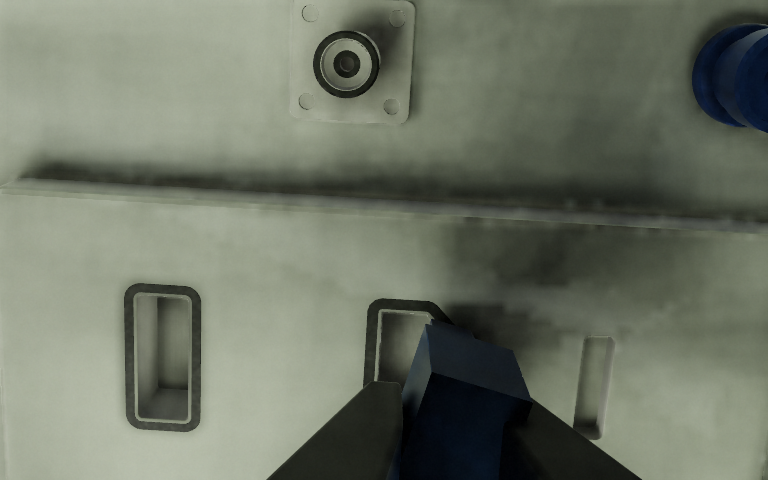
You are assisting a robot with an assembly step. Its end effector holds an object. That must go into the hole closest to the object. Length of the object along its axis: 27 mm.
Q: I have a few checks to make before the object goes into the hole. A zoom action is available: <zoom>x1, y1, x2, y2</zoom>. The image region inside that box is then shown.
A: <zoom>350, 230, 600, 480</zoom>
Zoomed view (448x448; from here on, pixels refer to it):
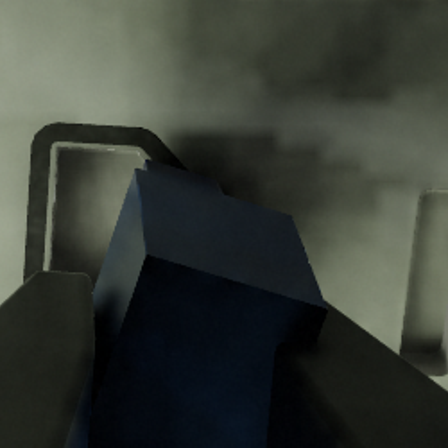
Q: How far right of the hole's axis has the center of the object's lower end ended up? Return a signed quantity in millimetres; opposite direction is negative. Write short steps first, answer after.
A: Leading end at (160, 266), hole at (110, 257)
Gap along the axis ≈ 2.4 mm
Pushed straight in, it lands at (158, 254)
Its miss has a component of 48.9 px right
Scale that way ≈ 12.06 px/mm
Offset = 48.9 / 12.06 = 4.1 mm
So: 4.1
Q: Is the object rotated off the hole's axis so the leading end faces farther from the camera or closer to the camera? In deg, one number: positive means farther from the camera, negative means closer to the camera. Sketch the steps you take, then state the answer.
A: If it were straight, the object would be seen about 24° from end-on
It's seen about 23° from end-on
Its rear end leans 24 - 23 = 1° closer to the camera, so its leading end points farther from the camera
So: 1
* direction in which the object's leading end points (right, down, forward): [0.00, -0.23, 0.97]
